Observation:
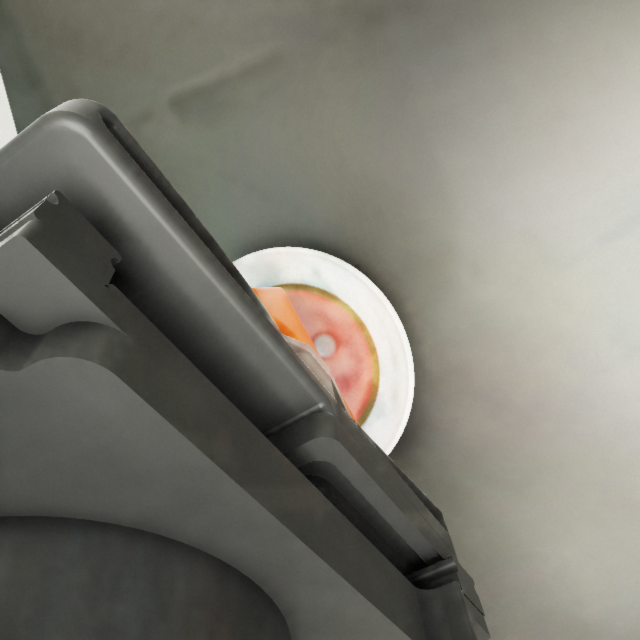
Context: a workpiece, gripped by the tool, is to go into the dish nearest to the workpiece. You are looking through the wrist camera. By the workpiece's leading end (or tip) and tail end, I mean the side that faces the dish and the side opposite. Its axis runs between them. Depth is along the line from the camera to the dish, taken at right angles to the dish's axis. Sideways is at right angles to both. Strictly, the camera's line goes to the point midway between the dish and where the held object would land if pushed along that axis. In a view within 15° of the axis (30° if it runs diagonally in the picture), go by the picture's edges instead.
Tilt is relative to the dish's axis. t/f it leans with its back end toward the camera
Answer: true
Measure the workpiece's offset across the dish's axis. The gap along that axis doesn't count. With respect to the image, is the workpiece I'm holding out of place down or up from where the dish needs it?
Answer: down
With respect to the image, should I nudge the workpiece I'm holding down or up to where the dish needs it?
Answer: up
